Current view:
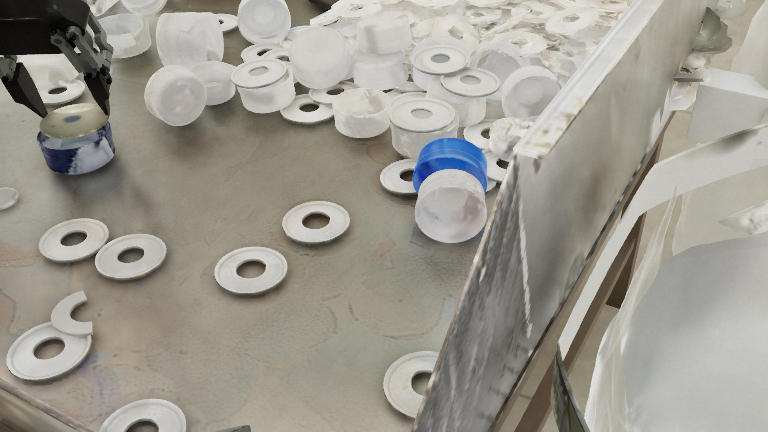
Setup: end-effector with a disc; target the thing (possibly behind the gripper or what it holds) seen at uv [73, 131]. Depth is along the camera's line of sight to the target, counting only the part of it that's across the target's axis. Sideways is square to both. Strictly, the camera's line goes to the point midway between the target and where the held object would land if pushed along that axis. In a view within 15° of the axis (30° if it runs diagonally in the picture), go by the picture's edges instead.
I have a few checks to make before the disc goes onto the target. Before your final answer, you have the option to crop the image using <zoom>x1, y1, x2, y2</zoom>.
<zoom>0, 40, 170, 210</zoom>
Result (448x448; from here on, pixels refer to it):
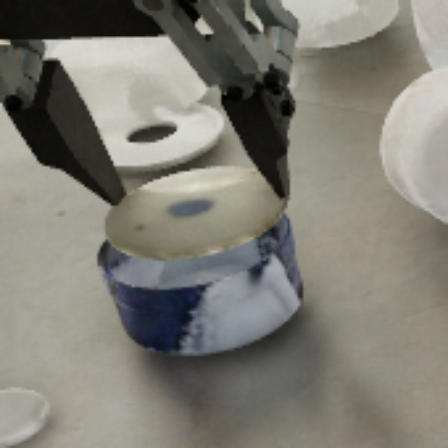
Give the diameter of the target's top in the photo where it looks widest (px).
198 px
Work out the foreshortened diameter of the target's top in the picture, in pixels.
89 px
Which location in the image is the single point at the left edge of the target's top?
(96, 264)
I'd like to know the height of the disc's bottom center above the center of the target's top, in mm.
12.8 mm
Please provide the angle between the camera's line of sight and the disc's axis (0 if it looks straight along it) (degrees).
63.2°
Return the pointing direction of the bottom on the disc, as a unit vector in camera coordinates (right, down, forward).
[0.03, 0.80, 0.59]
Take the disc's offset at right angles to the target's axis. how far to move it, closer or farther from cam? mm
farther, 7.6 mm
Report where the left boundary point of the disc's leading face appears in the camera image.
(105, 236)
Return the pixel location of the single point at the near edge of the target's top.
(208, 285)
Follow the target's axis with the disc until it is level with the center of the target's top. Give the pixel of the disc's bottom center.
(208, 249)
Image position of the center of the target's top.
(194, 241)
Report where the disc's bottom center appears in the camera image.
(197, 216)
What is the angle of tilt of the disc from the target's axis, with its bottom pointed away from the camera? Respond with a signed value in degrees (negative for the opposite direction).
-0.5
